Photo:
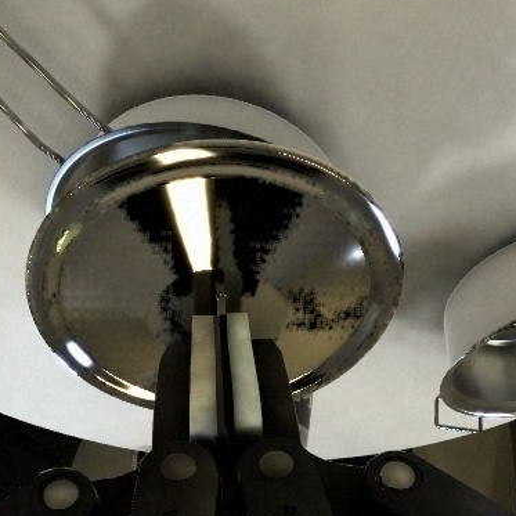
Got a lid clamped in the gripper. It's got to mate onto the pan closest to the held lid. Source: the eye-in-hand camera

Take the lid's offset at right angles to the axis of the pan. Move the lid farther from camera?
Yes
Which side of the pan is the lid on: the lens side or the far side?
the lens side
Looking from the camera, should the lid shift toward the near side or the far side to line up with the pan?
Far side
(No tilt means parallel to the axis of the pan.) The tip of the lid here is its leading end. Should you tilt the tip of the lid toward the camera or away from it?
toward
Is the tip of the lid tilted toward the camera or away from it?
away
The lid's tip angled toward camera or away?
away
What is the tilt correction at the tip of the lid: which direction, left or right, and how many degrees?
Right, 10°
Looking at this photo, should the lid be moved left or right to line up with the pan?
It should be moved left.
